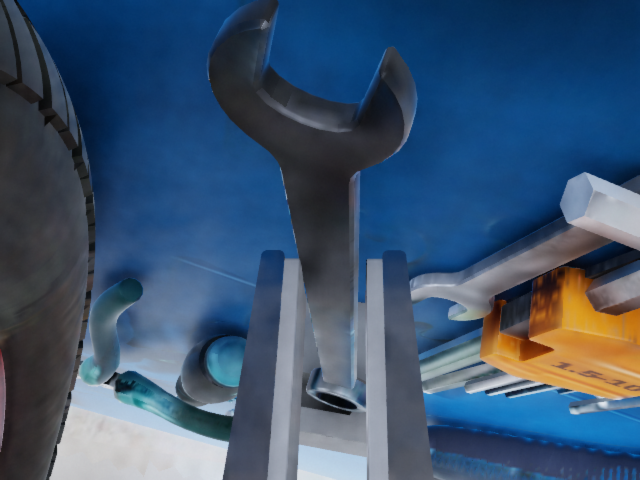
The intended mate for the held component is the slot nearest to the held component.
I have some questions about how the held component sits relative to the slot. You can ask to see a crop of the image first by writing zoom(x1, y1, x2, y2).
zoom(240, 240, 480, 480)
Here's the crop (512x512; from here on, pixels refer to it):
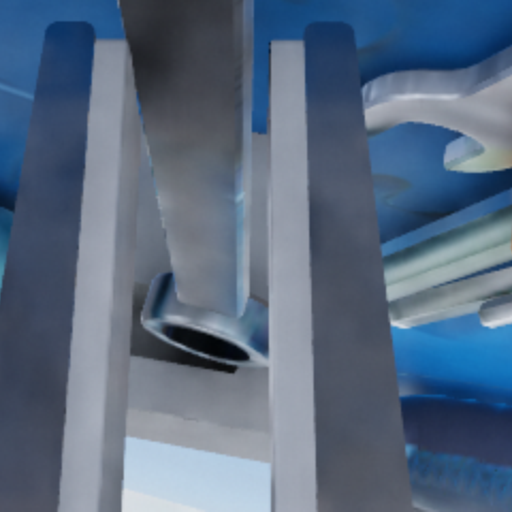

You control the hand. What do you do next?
Turn the held component 6° counterclockwise, as seen from its tail end. Shift the held component 8.3 mm left and 3.4 mm up in the image. Then slide it straight in.

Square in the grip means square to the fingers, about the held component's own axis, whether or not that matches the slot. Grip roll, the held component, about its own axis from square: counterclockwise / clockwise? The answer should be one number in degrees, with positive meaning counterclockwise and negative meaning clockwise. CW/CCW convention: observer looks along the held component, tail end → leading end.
-16
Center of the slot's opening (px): [166, 324]
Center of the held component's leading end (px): [215, 337]
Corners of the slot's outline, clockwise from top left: [98, 275], [250, 301], [238, 374], [82, 346]
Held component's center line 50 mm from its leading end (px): [203, 245]
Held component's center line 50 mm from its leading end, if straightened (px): [197, 247]
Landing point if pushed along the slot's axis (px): [217, 343]
